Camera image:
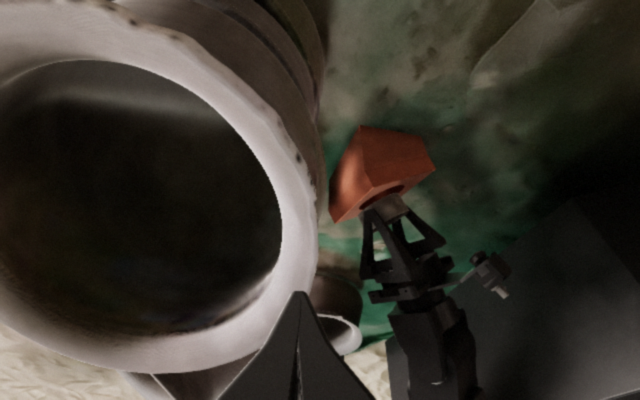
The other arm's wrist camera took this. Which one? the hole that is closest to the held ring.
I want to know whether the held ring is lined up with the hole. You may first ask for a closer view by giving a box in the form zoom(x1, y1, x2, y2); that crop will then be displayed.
zoom(320, 150, 430, 260)
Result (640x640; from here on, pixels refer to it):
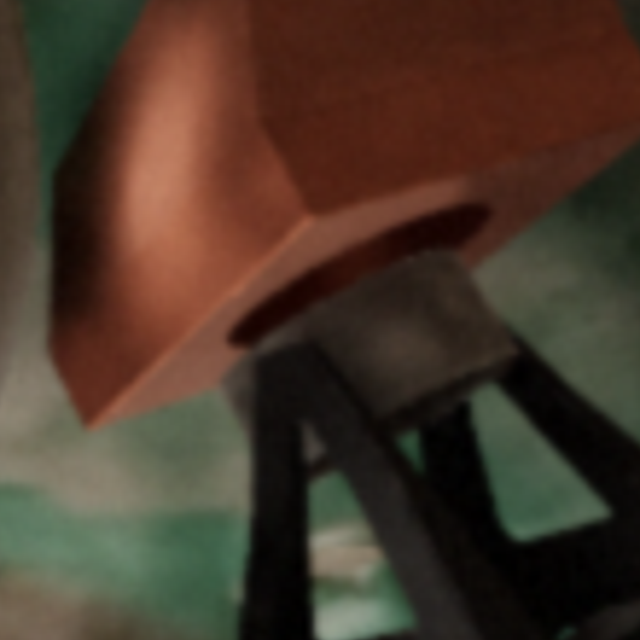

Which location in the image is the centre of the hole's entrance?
(358,278)

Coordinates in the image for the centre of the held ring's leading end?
(335,319)

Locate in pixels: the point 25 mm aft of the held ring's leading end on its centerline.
(396,421)

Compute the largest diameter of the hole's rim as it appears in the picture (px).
295 px

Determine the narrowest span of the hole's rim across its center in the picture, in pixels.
60 px

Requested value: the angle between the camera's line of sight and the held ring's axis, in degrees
81°

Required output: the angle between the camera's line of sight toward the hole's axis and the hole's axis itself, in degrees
78°

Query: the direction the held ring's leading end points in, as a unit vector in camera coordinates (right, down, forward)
[-0.46, -0.85, 0.26]

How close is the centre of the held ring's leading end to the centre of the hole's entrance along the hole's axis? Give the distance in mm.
5.7 mm

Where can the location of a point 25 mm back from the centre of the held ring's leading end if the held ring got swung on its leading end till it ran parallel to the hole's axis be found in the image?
(390,423)

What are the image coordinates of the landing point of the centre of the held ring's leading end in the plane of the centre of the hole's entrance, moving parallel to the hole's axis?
(323,296)

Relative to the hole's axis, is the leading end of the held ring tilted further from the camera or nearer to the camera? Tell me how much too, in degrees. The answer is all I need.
nearer, 2°
